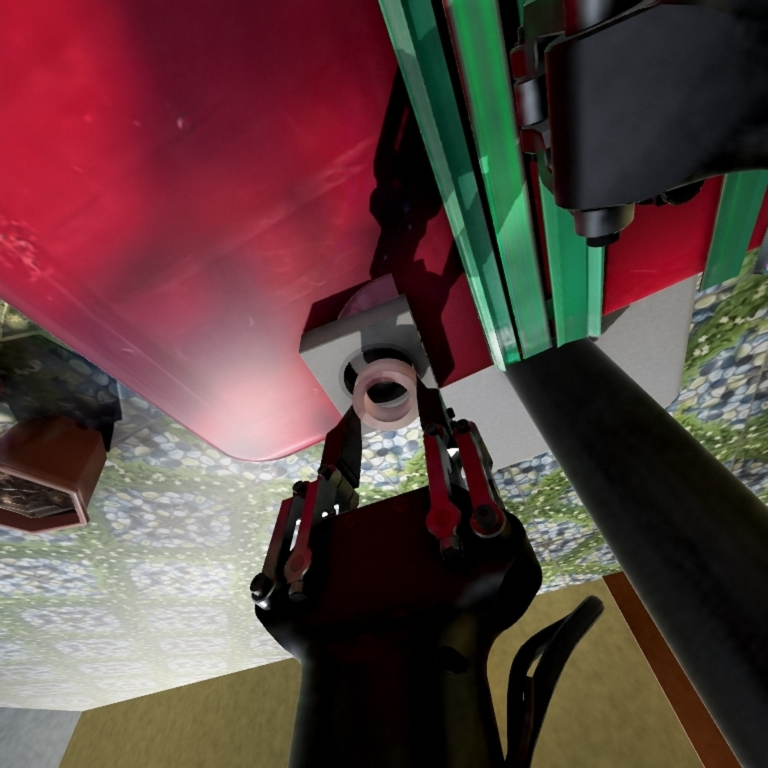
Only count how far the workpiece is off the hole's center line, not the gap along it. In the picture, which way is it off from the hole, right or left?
right
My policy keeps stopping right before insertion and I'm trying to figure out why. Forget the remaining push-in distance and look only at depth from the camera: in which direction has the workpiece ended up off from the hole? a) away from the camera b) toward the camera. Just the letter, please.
a
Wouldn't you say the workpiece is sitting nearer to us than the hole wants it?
No
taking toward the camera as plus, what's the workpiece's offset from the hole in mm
-4.7 mm
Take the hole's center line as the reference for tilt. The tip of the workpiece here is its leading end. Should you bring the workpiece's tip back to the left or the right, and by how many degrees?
The left, 6°
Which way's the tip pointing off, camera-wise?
Away from the camera.
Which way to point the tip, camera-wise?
Toward the camera.
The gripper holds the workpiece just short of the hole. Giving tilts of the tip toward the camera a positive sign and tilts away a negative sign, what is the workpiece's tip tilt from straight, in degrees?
-13°
